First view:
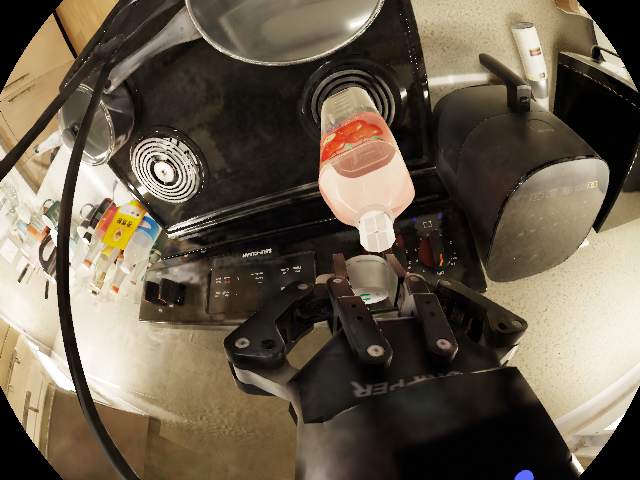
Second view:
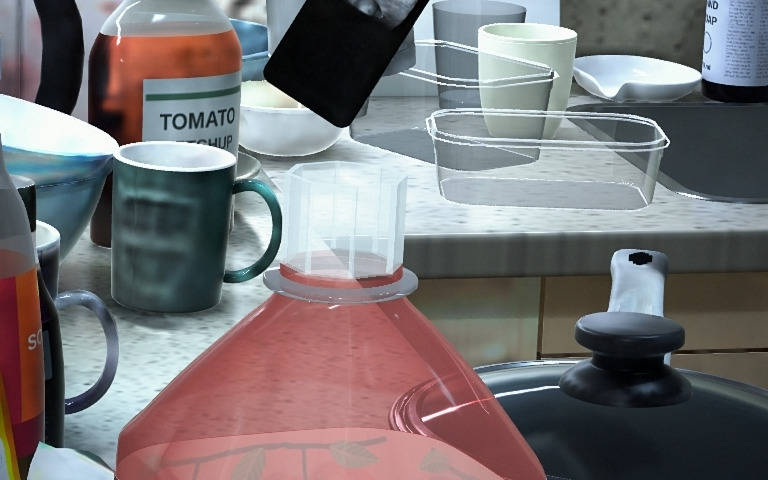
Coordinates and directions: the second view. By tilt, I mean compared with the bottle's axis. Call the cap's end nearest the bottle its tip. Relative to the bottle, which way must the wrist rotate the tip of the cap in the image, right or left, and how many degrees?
Left, 6 degrees
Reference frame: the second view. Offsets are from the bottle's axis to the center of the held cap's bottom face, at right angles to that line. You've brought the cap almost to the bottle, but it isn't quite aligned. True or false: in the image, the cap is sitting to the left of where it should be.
True
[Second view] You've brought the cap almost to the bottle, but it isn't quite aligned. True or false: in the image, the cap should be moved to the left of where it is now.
False
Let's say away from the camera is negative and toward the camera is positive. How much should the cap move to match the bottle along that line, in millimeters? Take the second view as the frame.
+12 mm
